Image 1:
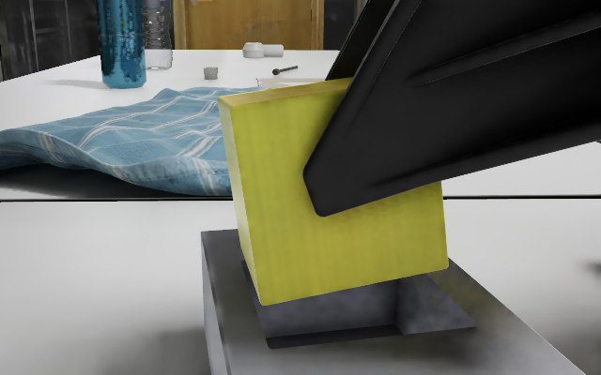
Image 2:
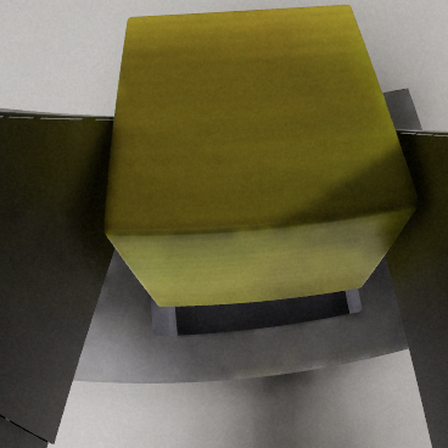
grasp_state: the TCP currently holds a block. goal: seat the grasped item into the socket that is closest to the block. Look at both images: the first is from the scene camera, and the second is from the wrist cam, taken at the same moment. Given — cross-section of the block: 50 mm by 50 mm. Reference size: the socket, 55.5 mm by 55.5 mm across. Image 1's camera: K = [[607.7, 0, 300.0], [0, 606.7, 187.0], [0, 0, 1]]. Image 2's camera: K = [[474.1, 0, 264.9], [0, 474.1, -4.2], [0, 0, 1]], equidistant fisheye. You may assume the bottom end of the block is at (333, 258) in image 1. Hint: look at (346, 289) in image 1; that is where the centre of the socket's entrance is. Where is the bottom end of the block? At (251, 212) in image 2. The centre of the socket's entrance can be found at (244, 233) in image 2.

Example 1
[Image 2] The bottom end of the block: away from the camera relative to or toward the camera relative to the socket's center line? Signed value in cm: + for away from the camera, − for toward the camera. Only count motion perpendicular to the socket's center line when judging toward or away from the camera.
0.24
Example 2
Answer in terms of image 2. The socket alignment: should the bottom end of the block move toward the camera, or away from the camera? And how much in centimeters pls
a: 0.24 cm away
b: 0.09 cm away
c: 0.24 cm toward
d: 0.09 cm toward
c
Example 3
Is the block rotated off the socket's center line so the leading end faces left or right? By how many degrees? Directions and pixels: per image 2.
7 degrees left
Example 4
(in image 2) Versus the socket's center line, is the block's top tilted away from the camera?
Yes
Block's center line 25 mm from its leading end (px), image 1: (323, 175)
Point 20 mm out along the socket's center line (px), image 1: (348, 225)
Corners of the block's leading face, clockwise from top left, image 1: (241, 249), (386, 222), (450, 269), (261, 307)
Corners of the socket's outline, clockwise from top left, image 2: (145, 156), (323, 132), (362, 311), (153, 336)
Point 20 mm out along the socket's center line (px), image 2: (236, 213)
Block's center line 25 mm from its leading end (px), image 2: (250, 167)
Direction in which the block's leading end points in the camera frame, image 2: [-0.02, 0.77, 0.64]
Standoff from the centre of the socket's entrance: 0.89 cm
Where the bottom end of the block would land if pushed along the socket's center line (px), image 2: (253, 221)
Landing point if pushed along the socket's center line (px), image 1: (333, 286)
